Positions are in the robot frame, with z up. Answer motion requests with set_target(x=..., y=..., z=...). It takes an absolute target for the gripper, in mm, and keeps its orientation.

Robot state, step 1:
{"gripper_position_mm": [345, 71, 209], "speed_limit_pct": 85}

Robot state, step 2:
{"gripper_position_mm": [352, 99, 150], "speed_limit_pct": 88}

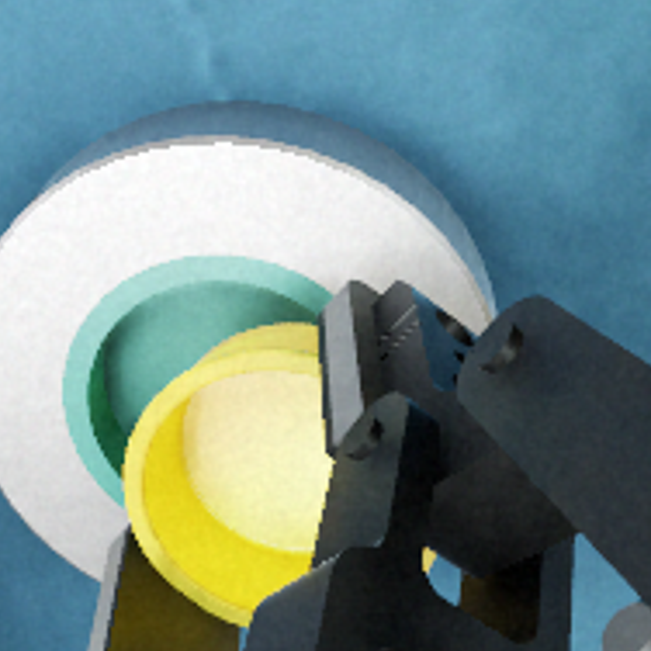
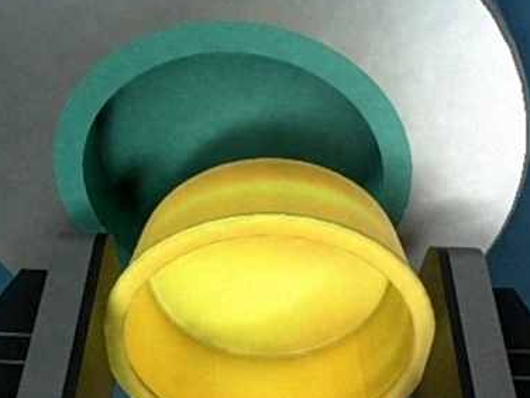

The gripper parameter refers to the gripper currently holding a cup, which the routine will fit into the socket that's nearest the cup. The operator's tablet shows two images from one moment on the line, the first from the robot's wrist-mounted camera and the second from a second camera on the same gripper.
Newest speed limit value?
88%

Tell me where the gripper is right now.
[352, 99, 150]

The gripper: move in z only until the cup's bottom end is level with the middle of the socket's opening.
set_target(x=352, y=99, z=145)
